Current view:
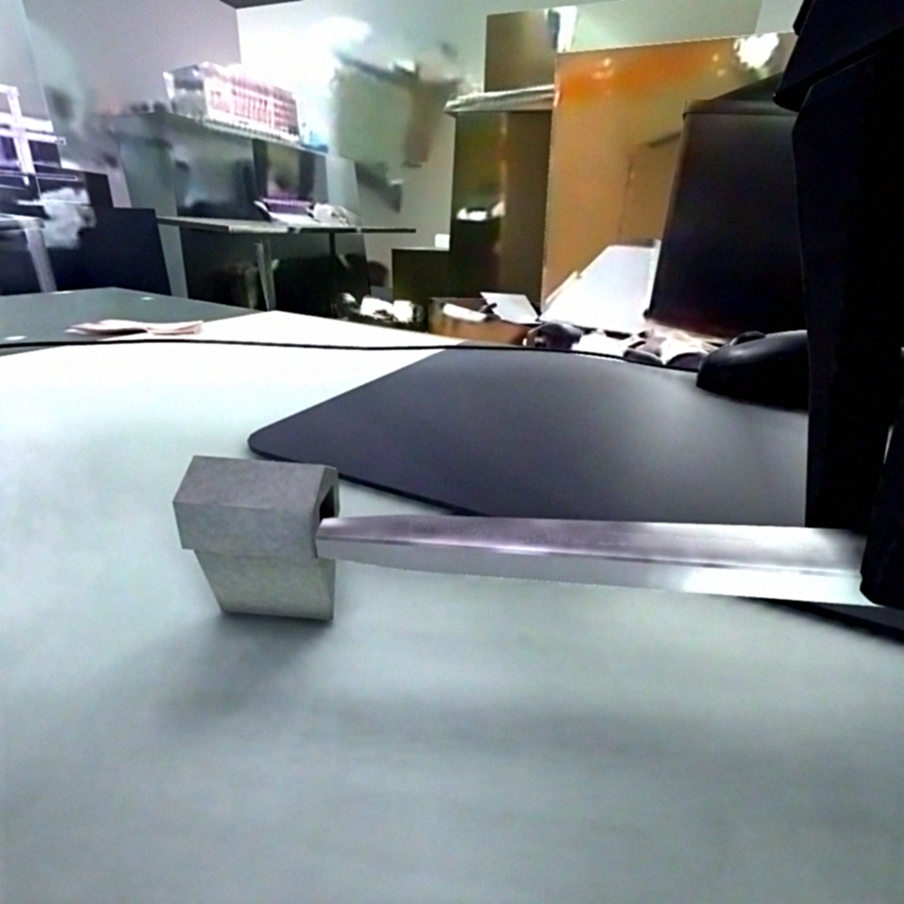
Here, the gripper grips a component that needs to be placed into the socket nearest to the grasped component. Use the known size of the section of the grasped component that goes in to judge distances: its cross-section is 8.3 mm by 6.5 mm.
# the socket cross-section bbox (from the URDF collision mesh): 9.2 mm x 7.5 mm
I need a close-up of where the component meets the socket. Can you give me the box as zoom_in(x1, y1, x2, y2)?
zoom_in(260, 400, 490, 630)
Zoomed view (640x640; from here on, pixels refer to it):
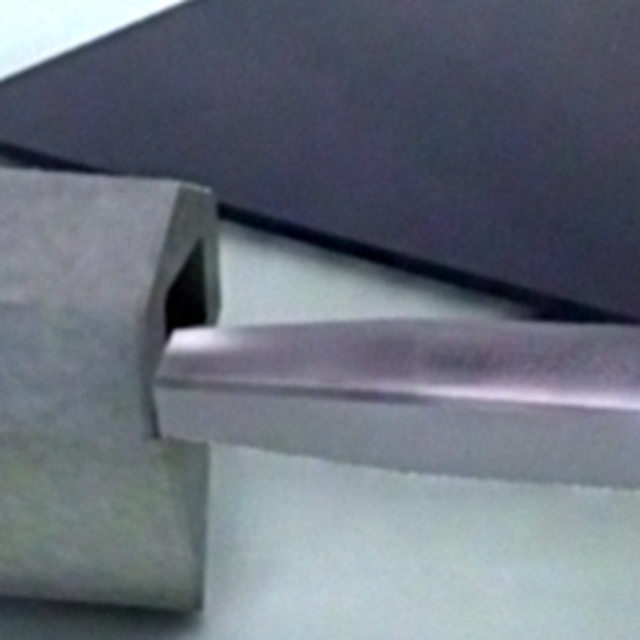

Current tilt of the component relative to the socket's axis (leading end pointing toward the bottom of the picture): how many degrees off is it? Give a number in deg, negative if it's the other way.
1

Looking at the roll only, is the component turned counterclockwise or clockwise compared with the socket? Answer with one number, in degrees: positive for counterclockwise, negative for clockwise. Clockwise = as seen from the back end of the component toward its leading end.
5

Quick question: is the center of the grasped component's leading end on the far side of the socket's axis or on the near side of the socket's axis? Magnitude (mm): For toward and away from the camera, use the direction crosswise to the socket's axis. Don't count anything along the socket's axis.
near side, 6.2 mm
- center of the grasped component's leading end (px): (167, 381)
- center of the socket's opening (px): (186, 309)
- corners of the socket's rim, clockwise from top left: (202, 231), (207, 320), (170, 391), (164, 297)
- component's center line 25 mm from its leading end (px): (554, 402)
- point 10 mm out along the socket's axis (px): (329, 320)
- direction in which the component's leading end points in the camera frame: [-1.00, -0.05, 0.03]
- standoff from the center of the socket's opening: 0.9 mm
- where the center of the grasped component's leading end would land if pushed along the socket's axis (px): (152, 380)
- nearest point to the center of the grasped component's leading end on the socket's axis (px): (200, 310)
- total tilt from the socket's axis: 2°
